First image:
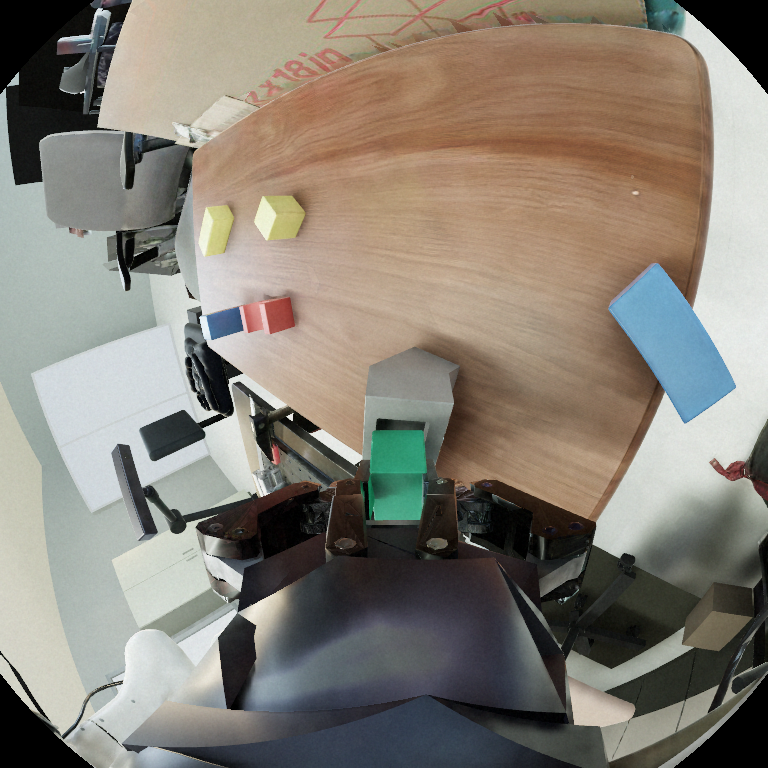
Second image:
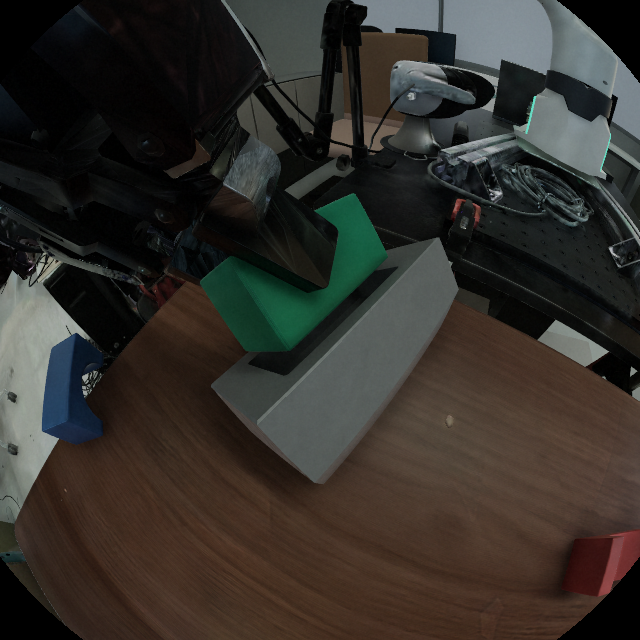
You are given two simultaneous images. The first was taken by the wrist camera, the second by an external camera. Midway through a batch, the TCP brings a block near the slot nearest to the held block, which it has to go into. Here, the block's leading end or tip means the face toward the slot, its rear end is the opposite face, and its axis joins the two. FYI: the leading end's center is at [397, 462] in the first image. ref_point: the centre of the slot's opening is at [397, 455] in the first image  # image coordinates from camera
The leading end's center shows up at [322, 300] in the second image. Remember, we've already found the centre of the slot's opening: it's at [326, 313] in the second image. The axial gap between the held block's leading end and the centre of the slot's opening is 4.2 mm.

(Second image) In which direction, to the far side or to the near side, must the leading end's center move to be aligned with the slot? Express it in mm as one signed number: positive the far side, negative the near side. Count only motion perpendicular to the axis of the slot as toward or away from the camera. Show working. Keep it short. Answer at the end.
The second image: leading end at [322, 300], slot at [326, 313]
The first image: leading end at [397, 462], slot at [397, 455]
Let g be the gap along the axis, d the offset away from the second image's camera, and s the offset to the right in the second image
s ≈ 1.2 mm
In the second image it looks 4.3 mm out along the axis: 0.95 g + 0.32 d = 4.3
In the first image it looks 0.2 mm across the axis (right is positive): 0.78 d - 0.62 s = 0.2
Solving: g = 4.1 mm, d = 1.2 mm
Answer: -1.2
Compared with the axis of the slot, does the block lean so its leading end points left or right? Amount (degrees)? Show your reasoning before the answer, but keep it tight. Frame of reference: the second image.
Leading end at [322, 300]
10 mm back along its center line: [309, 276]
If it were straight, that would be at [308, 276]
The difference has a component of 0.3 px right
At about 2.87 px/mm, that's 0.3 / 2.87 = 0.1 mm
Its rear end leans asin(0.1 / 10) = 1° that way, so its leading end points left
Answer: 1° left
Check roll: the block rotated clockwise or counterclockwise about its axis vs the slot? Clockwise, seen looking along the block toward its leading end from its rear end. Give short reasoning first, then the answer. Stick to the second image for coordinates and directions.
Across its leading end, its midline runs from [264, 353] to [363, 264]
Matched to the slot, that would run from [260, 352] to [369, 263]
So it's rolled about 6° counterclockwise
Answer: Counterclockwise
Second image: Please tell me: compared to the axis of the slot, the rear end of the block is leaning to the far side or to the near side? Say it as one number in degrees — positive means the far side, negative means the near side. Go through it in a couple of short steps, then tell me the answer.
Leading end at [322, 300]
10 mm back along its center line: [309, 276]
If it were straight, that would be at [308, 276]
The difference has a component of 0.1 px to the far side
At about 0.5 px/mm, that's 0.1 / 0.5 = 0.2 mm
Its rear end leans asin(0.2 / 10) = 1° that way, so its leading end points to the near side
Answer: 1
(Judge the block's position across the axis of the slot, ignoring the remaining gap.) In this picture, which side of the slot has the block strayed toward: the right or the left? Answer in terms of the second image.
It has strayed toward the right.
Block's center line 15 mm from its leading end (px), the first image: [397, 482]
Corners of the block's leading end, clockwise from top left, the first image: [371, 429], [423, 429], [418, 488], [376, 488]
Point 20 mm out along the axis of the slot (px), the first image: [397, 481]
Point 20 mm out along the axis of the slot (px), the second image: [297, 264]
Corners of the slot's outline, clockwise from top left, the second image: [247, 363], [349, 276], [399, 265], [286, 376]
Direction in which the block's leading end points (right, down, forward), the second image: [0.48, 0.82, 0.31]
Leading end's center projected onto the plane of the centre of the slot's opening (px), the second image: [328, 310]
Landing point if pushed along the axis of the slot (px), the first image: [397, 457]
